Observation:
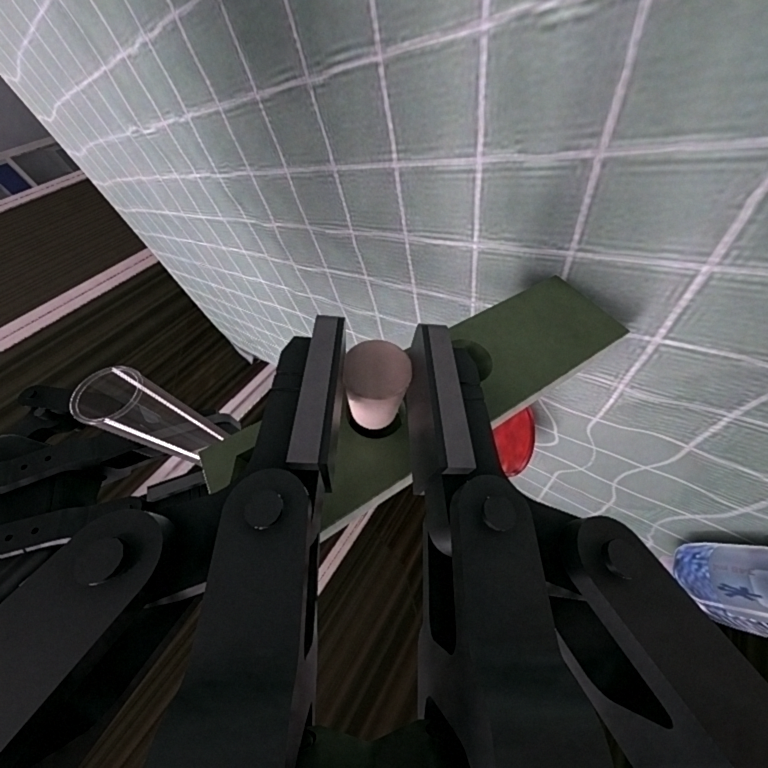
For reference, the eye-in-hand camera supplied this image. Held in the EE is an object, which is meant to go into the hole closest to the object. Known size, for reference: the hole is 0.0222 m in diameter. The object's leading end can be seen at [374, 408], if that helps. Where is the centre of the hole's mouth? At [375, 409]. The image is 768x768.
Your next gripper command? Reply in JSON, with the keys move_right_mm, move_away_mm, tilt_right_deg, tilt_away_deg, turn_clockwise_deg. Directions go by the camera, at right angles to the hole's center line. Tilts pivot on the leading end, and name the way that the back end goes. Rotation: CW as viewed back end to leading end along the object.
{"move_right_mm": 0.5, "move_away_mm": 1.8, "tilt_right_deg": -2, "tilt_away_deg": 0, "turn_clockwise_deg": 0}
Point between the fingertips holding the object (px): [379, 364]
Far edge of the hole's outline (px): [375, 383]
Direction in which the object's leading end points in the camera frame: [-0.06, 0.49, 0.87]
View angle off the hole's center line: 24°
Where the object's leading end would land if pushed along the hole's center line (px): [374, 414]
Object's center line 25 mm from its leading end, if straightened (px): [373, 370]
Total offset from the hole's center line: 1.9 mm
